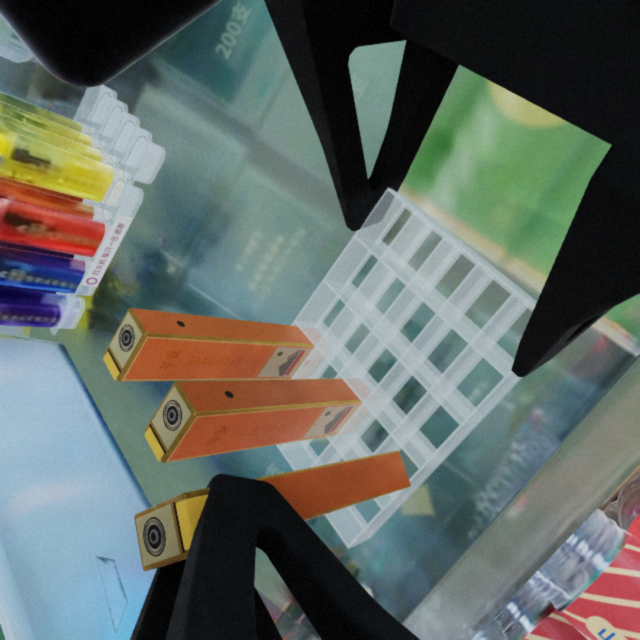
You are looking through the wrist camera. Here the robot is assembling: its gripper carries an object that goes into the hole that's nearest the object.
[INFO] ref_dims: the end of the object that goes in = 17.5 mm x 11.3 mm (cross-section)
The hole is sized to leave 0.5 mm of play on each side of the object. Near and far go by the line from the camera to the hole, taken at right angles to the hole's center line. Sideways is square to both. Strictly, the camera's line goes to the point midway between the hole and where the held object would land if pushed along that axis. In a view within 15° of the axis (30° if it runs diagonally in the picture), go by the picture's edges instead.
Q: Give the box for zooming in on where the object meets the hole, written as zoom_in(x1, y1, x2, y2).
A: zoom_in(280, 370, 470, 560)
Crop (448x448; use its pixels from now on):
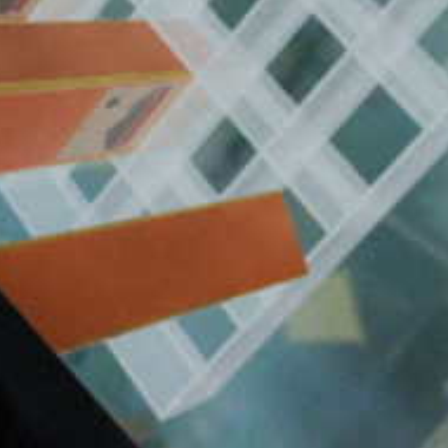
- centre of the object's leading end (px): (243, 249)
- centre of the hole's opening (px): (251, 240)
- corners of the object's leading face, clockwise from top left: (179, 226), (281, 187), (312, 273), (205, 308)
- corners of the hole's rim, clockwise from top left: (261, 156), (326, 233), (242, 324), (182, 247)
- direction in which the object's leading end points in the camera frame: [0.62, 0.09, 0.78]
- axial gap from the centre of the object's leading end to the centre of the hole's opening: 2 mm
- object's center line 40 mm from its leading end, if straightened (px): (53, 307)
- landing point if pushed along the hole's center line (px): (252, 246)
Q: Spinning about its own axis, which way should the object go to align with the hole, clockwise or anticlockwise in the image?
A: It should go anticlockwise.
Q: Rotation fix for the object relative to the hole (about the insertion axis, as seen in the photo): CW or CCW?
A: CCW
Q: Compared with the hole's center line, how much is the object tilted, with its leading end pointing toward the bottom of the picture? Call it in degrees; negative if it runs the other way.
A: 1
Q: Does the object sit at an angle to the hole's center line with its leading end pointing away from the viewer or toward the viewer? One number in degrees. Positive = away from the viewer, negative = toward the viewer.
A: -1
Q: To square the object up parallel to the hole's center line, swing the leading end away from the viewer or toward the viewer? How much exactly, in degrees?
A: away, 1 degree
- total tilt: 1 degree
